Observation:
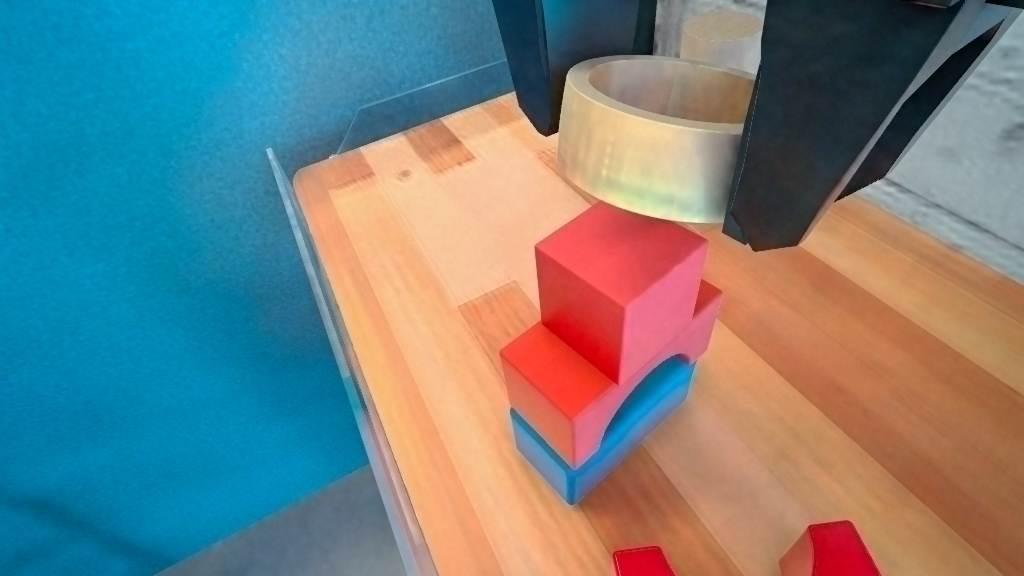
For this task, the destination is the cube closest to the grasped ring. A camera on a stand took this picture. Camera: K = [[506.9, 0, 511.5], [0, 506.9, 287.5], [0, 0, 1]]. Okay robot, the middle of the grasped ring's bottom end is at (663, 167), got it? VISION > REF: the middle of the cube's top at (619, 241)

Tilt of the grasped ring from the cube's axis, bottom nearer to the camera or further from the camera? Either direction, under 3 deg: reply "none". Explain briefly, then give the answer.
If it were straight, the grasped ring would be seen about 56° from end-on
It's seen about 67° from end-on
Its top leans 67 - 56 = 11° further from the camera, so its bottom points nearer to the camera
Answer: Nearer

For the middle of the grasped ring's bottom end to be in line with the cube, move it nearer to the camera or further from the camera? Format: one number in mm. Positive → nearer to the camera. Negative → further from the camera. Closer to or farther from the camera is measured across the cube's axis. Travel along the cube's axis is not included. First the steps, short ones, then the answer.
Bottom at (663, 167), cube at (619, 241)
Gap along the axis ≈ 24.8 mm
Pushed straight on, it lands at (653, 261)
Its miss has a component of 18.3 px nearer to the camera
Scale that way ≈ 2.97 px/mm
Offset = 18.3 / 2.97 = 6.2 mm
Answer: -6.2

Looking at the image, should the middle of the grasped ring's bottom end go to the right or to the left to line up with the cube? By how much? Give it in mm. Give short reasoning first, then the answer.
Bottom at (663, 167), cube at (619, 241)
Gap along the axis ≈ 24.8 mm
Pushed straight on, it lands at (653, 261)
Its miss has a component of 34.9 px to the right
Scale that way ≈ 4.47 px/mm
Offset = 34.9 / 4.47 = 7.8 mm
Answer: 7.8 mm left

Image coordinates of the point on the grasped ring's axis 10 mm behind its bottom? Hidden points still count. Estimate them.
(677, 114)

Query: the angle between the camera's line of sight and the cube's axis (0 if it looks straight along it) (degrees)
48

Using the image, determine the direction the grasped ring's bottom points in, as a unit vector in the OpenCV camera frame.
[-0.07, 0.78, 0.62]

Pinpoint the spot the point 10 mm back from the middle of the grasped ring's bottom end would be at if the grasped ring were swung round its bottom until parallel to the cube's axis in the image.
(668, 118)

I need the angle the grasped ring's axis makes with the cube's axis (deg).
14
